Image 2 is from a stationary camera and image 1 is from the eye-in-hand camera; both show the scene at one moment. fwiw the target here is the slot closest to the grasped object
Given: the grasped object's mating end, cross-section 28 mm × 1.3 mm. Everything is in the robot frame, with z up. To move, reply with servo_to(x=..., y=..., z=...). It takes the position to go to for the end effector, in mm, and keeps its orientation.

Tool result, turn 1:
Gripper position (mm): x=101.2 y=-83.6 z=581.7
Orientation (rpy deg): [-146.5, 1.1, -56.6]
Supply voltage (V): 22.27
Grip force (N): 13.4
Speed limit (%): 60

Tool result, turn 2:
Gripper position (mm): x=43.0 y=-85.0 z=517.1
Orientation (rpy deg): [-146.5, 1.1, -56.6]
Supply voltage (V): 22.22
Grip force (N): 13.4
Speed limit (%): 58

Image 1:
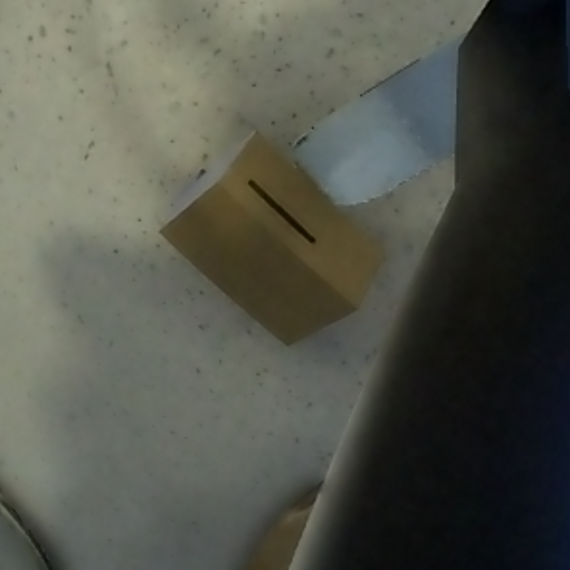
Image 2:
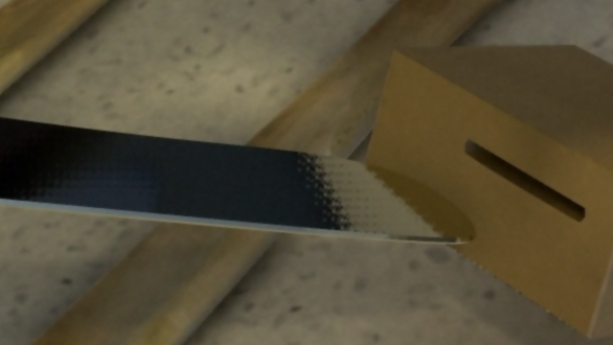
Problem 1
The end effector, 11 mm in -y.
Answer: servo_to(x=43.0, y=-96.0, z=517.1)
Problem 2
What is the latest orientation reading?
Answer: [-146.5, 1.1, -56.6]
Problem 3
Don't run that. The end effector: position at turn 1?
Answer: x=101.2 y=-83.6 z=581.7
